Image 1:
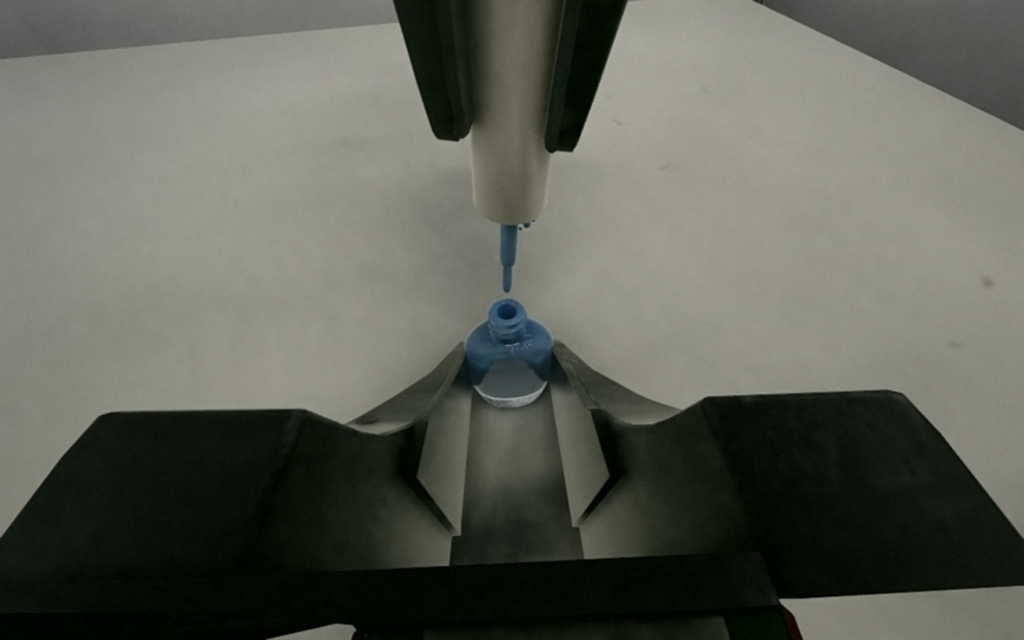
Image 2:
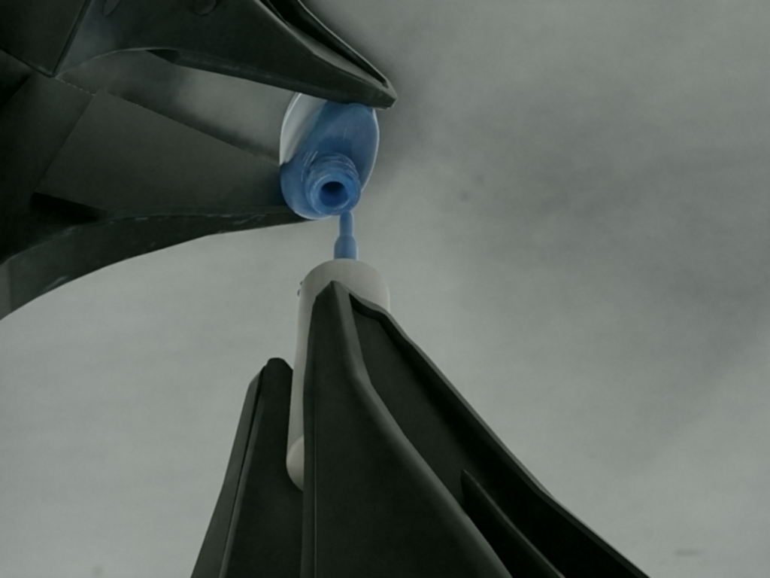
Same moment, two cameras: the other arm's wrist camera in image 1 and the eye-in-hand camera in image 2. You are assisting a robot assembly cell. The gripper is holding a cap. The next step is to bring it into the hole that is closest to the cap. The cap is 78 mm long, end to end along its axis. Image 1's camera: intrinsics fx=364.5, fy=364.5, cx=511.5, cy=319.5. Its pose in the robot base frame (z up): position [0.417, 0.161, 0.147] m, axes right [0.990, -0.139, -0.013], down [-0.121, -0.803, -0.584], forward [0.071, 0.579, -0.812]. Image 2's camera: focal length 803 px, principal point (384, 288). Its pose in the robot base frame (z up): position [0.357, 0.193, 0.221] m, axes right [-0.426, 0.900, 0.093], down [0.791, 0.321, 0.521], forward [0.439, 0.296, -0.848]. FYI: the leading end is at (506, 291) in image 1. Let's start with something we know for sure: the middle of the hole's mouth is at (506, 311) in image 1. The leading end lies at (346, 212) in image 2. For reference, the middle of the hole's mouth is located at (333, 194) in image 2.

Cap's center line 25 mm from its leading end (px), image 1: (508, 230)
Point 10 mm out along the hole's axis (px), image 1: (506, 290)
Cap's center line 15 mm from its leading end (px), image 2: (345, 246)
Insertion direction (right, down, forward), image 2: [-0.09, -0.52, 0.85]
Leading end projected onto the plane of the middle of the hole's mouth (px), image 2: (345, 201)
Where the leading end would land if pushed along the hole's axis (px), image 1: (507, 303)
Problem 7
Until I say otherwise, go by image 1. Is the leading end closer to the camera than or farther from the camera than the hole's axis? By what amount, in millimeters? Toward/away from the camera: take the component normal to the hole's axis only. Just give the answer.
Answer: 3.2 mm farther
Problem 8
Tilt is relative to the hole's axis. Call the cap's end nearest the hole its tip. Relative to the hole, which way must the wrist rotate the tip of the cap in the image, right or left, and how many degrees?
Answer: Right, 2 degrees
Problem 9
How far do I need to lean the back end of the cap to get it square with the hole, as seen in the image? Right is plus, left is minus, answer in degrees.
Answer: -2°
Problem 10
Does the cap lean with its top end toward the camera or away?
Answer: toward
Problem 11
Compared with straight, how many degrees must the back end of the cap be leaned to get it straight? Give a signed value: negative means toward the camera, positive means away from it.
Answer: +3°
